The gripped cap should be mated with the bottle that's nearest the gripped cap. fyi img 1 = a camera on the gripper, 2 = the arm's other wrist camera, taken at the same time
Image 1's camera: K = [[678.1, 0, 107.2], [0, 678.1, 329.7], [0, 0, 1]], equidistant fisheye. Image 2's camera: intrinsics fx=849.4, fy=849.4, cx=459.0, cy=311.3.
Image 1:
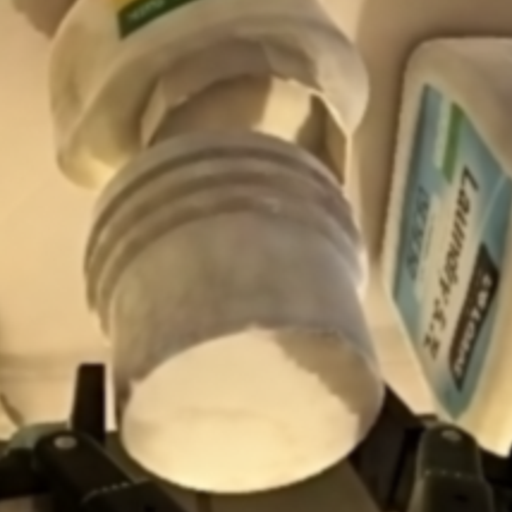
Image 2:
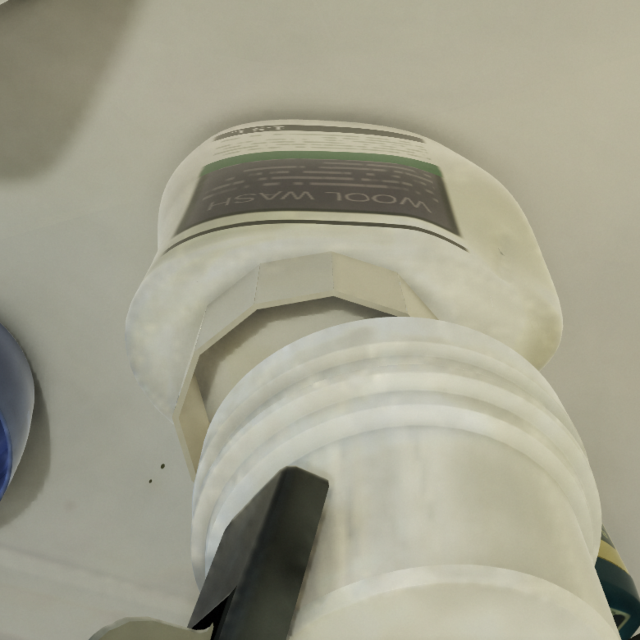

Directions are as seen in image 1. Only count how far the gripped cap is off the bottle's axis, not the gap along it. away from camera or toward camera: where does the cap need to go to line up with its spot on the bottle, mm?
toward camera, 5 mm
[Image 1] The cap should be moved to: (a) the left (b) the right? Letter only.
b
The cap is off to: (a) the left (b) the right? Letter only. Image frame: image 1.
a
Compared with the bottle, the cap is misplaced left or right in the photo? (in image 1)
Left
